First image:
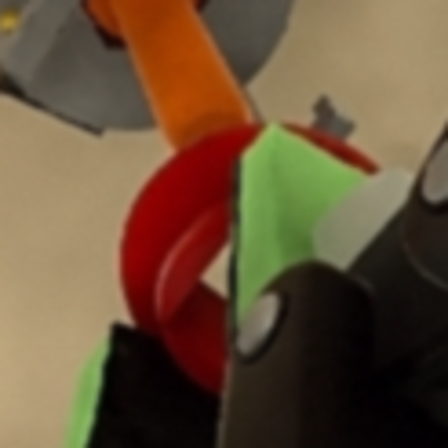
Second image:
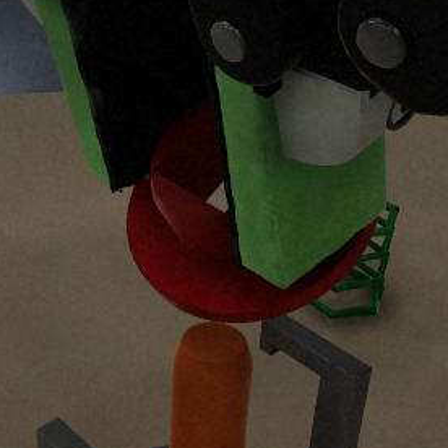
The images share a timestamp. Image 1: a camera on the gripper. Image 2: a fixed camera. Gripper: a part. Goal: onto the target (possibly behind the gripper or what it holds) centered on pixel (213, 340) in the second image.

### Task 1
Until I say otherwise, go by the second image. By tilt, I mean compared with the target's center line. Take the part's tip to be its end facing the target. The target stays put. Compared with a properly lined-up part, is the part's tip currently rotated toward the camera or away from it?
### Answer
The tip is rotated 27° away from the camera.
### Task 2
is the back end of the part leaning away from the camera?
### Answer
no
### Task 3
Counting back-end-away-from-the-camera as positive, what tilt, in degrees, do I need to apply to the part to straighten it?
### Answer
27 degrees
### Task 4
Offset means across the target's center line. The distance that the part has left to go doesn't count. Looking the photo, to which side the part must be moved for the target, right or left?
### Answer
Left
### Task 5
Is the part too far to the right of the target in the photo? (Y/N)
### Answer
Y
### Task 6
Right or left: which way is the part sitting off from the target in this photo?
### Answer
right
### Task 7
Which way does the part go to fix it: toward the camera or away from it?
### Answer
Toward the camera, 1.1 mm.
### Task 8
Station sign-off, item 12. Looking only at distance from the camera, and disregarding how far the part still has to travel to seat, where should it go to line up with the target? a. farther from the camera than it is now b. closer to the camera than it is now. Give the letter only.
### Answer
b
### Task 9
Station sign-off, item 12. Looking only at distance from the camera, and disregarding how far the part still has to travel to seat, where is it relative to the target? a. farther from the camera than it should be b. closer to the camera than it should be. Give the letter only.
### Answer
a
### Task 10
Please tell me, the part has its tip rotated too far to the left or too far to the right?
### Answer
Too far to the right.
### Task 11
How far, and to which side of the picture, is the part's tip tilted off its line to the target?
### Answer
20° to the right
